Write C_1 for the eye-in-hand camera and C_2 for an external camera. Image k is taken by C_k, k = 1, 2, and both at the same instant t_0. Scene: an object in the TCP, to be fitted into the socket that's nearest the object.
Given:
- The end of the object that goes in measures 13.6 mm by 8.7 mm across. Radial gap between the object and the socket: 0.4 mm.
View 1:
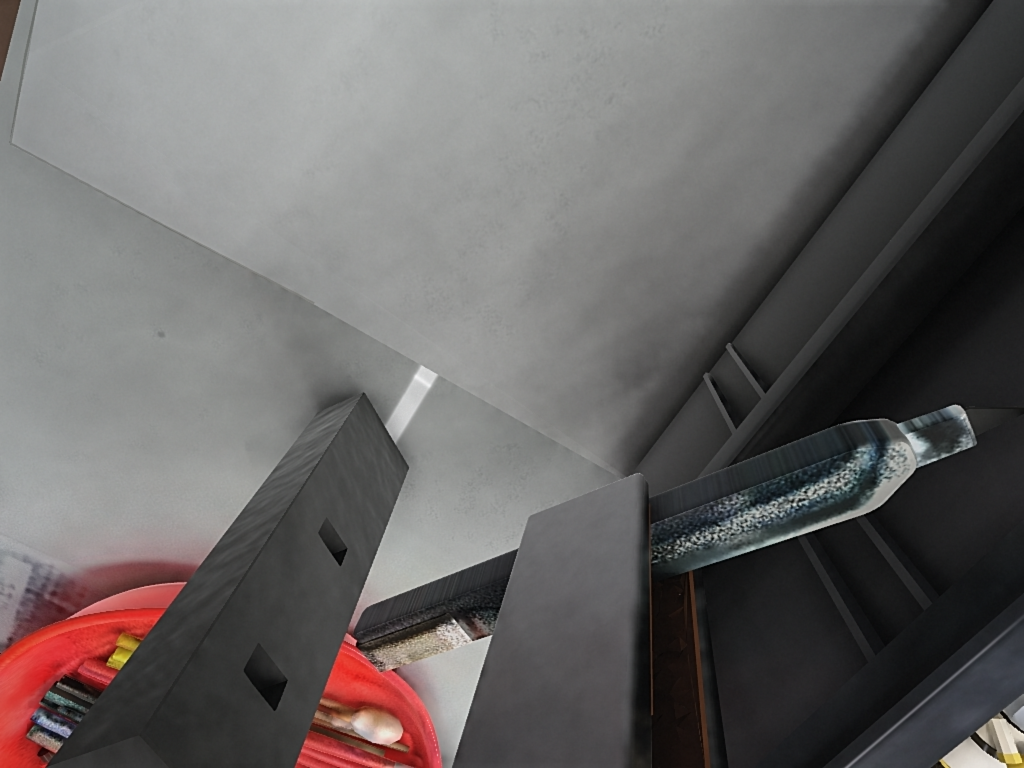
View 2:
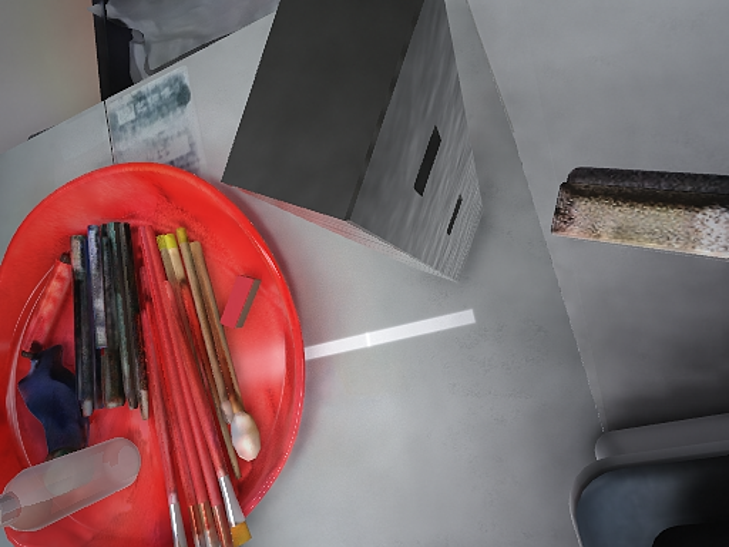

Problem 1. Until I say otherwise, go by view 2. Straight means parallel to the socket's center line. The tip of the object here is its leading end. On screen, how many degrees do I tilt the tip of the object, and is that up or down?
8.9°, up
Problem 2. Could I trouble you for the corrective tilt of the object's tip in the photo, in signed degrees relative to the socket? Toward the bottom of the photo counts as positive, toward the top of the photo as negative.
-8.9°
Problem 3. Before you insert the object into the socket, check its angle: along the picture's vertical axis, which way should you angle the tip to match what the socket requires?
Up
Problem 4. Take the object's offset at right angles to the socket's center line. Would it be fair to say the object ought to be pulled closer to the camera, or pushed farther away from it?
pulled
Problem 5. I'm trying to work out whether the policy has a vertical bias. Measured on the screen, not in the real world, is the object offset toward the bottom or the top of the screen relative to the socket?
Bottom
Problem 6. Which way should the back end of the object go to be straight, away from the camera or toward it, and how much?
Away from the camera, 6.7 degrees.
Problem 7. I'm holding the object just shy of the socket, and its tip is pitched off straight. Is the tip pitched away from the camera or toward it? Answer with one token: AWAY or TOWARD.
AWAY
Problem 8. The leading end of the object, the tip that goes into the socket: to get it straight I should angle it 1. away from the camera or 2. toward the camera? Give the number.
2
